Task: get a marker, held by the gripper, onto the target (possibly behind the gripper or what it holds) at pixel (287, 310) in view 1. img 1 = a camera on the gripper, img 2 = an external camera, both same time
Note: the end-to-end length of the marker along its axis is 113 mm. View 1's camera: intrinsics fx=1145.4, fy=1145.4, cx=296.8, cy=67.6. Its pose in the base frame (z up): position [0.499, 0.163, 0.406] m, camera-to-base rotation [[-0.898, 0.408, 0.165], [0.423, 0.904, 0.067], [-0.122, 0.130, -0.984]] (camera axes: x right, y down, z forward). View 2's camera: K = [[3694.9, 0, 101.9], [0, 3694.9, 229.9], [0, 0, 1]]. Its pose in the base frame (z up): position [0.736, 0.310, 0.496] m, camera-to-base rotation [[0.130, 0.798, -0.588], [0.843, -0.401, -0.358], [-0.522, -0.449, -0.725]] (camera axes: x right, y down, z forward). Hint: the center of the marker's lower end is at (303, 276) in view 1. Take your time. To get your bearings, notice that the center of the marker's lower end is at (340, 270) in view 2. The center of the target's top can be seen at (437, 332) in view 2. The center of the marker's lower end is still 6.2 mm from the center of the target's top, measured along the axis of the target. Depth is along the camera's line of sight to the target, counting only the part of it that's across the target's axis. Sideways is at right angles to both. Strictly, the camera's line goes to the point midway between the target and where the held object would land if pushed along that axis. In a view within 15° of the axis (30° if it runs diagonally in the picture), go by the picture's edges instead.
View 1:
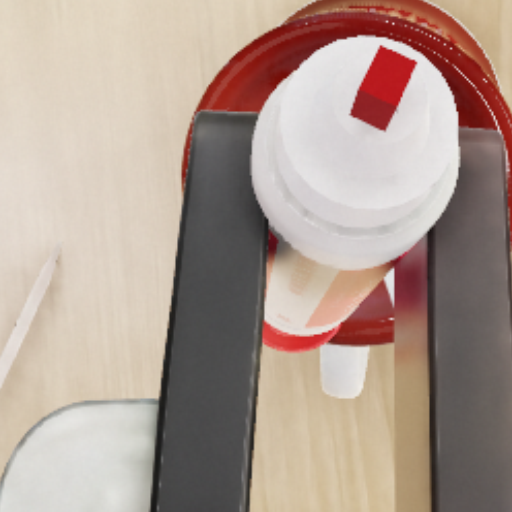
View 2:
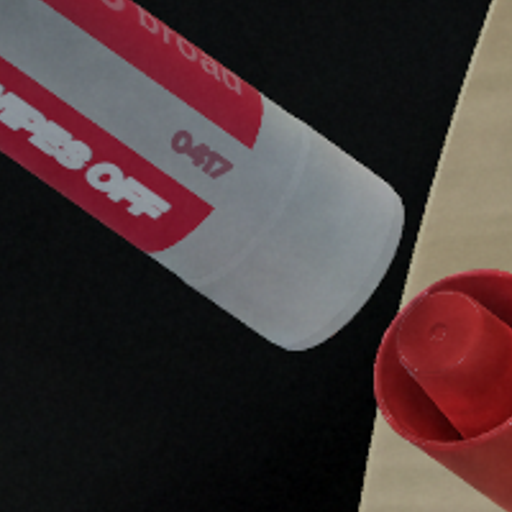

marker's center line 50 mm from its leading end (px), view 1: (324, 226)
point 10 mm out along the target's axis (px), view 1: (278, 332)
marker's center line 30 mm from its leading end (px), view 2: (91, 94)
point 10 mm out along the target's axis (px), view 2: (386, 284)
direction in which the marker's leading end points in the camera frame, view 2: [0.77, 0.53, 0.36]
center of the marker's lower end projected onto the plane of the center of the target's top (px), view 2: (371, 299)
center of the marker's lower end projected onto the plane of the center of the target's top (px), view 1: (308, 264)
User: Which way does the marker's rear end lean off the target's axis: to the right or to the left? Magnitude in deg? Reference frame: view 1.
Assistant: 0 deg
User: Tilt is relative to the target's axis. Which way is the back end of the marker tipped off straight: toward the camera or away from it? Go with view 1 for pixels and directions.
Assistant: The back end is tipped toward the camera.
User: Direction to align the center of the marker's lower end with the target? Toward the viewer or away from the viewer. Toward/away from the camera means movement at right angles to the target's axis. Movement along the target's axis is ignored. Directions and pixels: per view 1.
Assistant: away
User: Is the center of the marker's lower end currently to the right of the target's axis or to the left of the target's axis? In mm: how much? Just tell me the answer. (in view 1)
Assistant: 0 mm
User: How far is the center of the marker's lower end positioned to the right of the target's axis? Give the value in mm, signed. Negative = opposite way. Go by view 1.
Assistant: 0
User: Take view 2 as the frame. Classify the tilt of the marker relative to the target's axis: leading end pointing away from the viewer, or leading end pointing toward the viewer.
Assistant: toward
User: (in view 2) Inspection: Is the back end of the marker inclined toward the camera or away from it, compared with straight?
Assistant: The back end is inclined 25° away from the camera.
